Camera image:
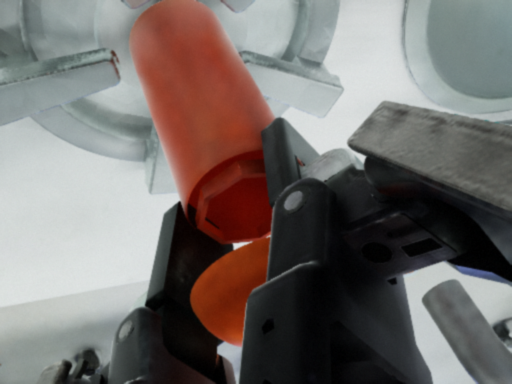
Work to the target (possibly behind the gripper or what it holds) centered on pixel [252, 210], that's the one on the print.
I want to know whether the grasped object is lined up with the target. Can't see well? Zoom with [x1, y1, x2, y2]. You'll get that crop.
[120, 90, 370, 340]
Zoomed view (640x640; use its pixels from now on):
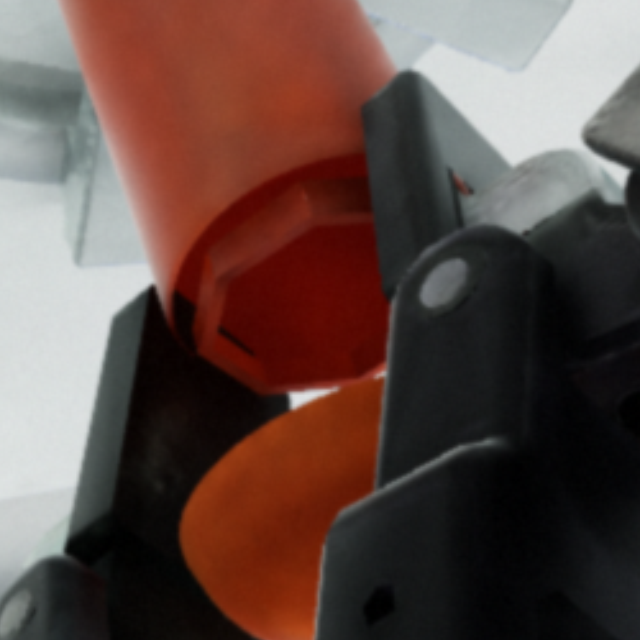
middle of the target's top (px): (338, 307)
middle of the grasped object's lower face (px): (370, 485)
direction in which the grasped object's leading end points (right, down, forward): [-0.28, -0.74, 0.61]
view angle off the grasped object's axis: 62°
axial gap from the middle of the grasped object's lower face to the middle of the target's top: 22.3 mm
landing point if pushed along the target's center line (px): (307, 300)
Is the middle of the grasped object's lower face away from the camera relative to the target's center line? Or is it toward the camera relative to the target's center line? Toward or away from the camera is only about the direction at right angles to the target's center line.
toward
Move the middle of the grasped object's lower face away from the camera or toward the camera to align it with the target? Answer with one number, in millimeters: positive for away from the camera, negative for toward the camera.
2.8
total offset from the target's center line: 3.9 mm
